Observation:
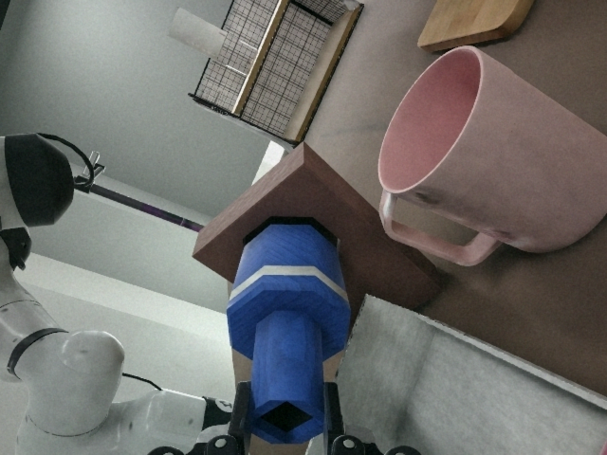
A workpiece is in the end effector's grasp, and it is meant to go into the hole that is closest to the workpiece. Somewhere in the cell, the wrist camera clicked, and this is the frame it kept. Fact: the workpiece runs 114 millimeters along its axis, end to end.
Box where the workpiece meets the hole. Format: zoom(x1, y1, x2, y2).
zoom(160, 125, 490, 455)
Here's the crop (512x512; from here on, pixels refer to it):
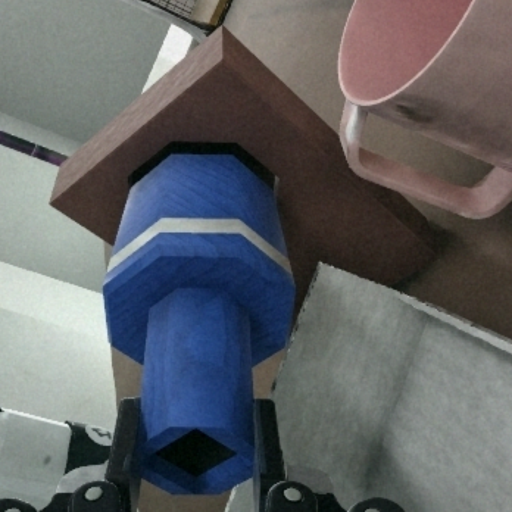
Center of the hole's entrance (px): (203, 200)
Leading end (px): (201, 211)
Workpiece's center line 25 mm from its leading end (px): (200, 251)
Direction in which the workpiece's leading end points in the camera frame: [-0.01, -0.56, 0.83]
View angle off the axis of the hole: 42 degrees
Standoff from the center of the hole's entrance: 3.4 mm
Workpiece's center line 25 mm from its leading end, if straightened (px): (200, 254)
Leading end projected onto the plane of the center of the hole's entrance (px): (201, 206)
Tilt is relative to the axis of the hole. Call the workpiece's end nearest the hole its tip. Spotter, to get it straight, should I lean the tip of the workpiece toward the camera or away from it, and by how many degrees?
Toward the camera, 5°
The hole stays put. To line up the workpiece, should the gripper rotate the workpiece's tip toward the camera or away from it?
Rotate the tip 5° toward the camera.
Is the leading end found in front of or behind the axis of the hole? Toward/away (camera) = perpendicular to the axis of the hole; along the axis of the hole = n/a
Behind
